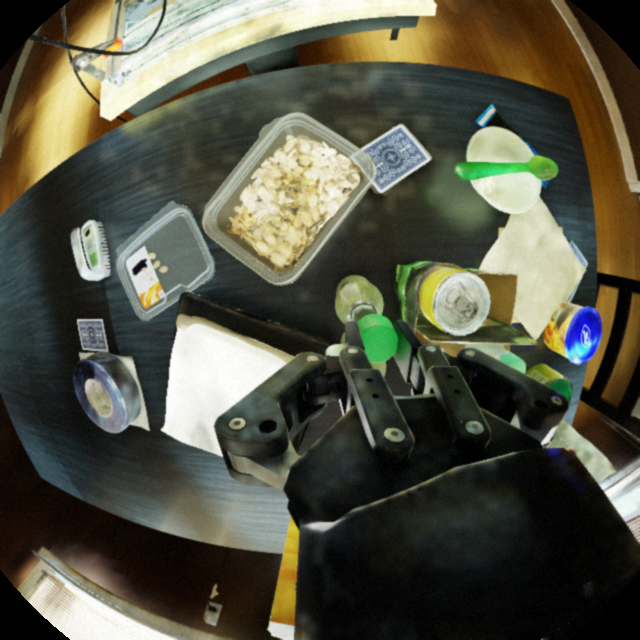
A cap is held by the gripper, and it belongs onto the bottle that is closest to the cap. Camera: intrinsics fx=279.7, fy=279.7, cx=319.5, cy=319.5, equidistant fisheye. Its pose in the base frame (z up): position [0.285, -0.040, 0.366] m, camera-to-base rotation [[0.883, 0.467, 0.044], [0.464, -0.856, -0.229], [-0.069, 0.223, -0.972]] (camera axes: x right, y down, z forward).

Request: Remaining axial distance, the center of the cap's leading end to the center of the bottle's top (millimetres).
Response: Unclear when looking along the axis: probably 15 to 37 mm. A side view would settle it.

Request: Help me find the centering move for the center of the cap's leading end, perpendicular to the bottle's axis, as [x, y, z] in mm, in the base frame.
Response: [-1.0, -1.3, 0.0]

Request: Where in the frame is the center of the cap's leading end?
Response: (372, 331)

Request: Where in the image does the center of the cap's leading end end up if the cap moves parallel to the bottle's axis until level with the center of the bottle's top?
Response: (367, 319)

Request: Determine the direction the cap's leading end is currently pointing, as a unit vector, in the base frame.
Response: [-0.14, 0.12, -0.98]

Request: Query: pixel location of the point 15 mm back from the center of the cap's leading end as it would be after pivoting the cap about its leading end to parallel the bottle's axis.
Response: (375, 338)

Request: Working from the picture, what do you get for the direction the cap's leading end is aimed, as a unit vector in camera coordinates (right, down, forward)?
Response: [0.00, -0.39, 0.92]

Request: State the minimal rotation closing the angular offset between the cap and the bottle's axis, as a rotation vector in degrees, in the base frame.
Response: [-7, -8, 0]

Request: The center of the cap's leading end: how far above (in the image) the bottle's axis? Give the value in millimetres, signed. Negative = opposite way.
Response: 0.7

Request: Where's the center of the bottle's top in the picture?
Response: (365, 320)

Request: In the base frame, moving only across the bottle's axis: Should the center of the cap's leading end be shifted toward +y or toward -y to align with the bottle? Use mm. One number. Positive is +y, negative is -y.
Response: -1.3

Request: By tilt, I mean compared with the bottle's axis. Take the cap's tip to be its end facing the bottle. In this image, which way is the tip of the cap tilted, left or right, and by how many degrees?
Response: Left, 4 degrees

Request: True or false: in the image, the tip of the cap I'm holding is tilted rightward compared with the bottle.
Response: False

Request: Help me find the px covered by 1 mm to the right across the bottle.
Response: 1.3

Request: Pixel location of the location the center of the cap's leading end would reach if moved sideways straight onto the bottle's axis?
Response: (370, 333)

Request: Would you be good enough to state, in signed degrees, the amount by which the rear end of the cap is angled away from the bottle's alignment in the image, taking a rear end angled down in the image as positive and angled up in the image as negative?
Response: +10°
